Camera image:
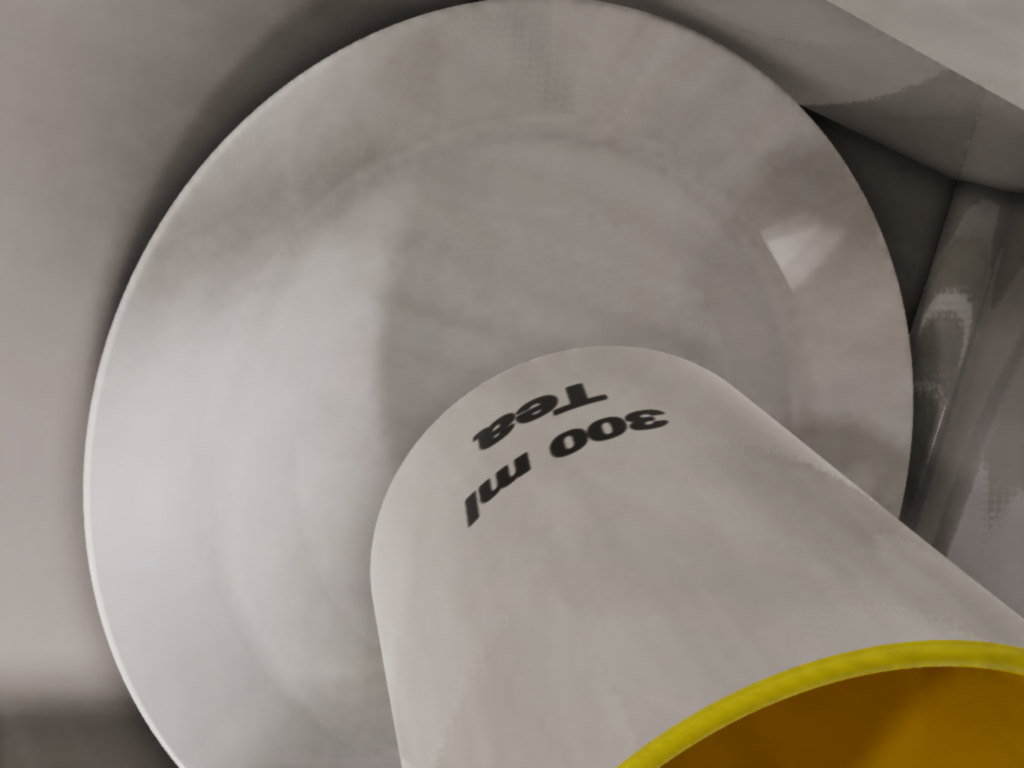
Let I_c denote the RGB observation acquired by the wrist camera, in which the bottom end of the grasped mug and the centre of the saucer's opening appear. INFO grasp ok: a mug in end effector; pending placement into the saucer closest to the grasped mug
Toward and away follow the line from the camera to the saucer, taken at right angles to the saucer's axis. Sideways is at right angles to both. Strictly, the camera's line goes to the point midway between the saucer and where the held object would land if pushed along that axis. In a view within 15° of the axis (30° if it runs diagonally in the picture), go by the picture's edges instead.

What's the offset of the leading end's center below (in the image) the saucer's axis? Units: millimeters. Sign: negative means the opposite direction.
12.3
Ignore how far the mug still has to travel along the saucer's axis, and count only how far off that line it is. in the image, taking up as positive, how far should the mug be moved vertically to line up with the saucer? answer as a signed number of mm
+12.3 mm
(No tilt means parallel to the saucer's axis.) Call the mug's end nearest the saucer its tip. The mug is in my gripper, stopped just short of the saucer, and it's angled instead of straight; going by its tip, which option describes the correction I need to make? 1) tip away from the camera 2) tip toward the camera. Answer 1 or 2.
2
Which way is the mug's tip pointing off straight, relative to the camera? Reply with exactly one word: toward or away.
away
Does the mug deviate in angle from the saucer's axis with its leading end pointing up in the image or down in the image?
Up
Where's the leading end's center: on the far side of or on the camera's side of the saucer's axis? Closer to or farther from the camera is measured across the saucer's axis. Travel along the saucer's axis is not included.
Camera's side
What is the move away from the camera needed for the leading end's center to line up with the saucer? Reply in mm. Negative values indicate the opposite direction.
4.4
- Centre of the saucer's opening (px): (570, 467)
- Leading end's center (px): (586, 548)
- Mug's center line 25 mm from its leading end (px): (629, 621)
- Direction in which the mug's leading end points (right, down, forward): [-0.22, -0.34, 0.92]
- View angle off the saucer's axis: 31°
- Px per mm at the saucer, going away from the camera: 4.1
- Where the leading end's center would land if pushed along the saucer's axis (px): (525, 510)
